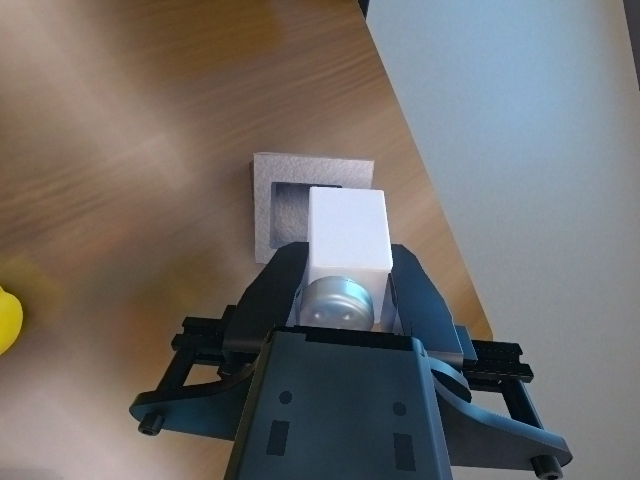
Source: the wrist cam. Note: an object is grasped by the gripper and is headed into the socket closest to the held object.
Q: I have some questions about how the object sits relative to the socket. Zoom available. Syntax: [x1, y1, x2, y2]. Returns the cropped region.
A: [250, 120, 480, 350]
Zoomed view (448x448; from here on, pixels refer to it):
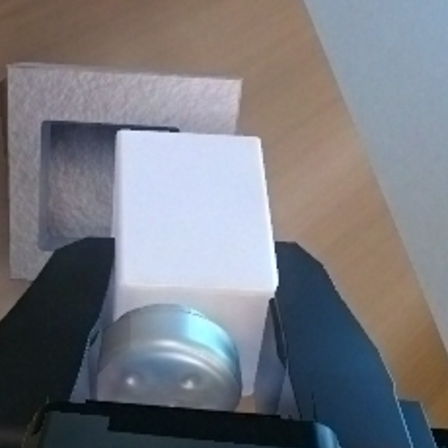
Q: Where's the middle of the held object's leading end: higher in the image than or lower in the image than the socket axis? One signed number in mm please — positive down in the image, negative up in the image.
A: -2
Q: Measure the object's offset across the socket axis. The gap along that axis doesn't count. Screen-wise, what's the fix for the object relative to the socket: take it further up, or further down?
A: Take it further down on the screen.
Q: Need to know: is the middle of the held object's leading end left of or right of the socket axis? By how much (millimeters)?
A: 20 mm right
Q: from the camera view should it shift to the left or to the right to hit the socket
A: to the left
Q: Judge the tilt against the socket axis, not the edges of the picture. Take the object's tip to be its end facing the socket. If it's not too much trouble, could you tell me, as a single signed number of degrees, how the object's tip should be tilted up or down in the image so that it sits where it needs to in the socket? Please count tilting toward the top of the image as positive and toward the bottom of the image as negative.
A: -18°
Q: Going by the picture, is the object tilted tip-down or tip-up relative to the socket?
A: tip-up
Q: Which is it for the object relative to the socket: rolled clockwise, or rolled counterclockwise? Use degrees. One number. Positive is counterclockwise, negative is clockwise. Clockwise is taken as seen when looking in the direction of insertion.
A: 0
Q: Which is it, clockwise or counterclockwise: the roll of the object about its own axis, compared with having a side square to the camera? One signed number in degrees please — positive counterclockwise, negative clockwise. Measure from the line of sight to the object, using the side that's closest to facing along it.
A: -6
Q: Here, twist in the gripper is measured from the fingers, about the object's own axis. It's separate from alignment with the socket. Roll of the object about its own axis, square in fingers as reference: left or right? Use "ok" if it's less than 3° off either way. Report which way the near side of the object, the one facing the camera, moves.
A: ok
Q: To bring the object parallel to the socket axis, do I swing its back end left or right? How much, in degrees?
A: 0°
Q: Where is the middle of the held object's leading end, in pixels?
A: [181, 192]
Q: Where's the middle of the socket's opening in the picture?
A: [106, 191]
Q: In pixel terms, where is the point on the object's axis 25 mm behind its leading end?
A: [182, 250]
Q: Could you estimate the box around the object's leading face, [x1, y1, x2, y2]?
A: [111, 127, 260, 249]
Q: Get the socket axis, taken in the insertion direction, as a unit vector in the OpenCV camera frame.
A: [0.05, -0.31, 0.95]
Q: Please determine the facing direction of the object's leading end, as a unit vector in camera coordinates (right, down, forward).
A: [0.05, -0.58, 0.81]
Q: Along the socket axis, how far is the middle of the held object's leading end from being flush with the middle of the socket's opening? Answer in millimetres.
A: Can't tell exactly when looking along the axis: roughly 5 to 22 mm. A look from the side would help.
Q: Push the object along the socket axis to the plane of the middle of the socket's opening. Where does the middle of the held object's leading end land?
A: [180, 185]
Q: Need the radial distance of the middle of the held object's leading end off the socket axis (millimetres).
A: 20
